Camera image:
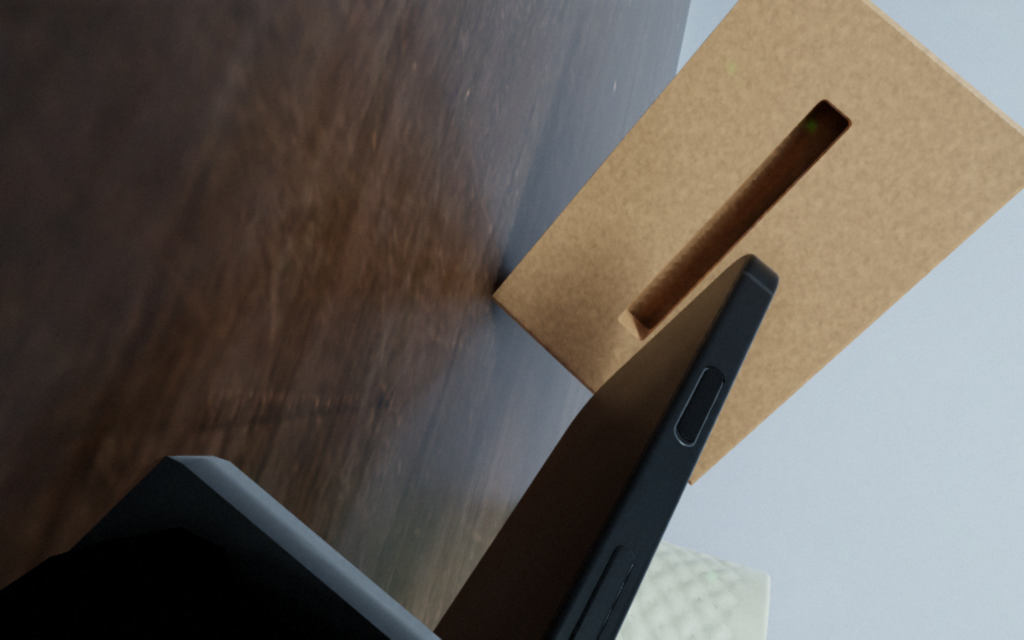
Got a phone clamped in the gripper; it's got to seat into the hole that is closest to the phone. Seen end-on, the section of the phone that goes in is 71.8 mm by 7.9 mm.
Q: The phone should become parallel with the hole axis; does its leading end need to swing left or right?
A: Left
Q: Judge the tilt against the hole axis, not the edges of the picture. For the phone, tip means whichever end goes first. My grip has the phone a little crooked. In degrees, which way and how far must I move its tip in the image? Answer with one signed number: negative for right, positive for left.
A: 10.1°
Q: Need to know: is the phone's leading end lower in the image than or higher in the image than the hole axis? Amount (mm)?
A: Lower, 23.7 mm
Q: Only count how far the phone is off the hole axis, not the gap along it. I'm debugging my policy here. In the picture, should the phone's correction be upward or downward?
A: Upward
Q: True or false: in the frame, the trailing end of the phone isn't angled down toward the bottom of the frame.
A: False
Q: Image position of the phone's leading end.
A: x=675, y=338
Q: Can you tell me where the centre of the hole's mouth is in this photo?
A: x=726, y=228
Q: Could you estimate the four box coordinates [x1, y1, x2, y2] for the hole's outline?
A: [615, 96, 854, 342]
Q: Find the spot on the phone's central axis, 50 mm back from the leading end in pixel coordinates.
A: x=590, y=483
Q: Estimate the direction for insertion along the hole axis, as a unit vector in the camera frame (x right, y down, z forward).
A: [0.33, -0.23, 0.92]
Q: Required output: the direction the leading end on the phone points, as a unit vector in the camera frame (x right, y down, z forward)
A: [0.47, -0.54, 0.70]
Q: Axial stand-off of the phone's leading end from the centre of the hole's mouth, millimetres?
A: Hard to tell when looking along the axis: roughly 14 to 36 mm. A look from the side would settle it.
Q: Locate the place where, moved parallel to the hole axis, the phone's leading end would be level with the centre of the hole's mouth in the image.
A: x=686, y=318
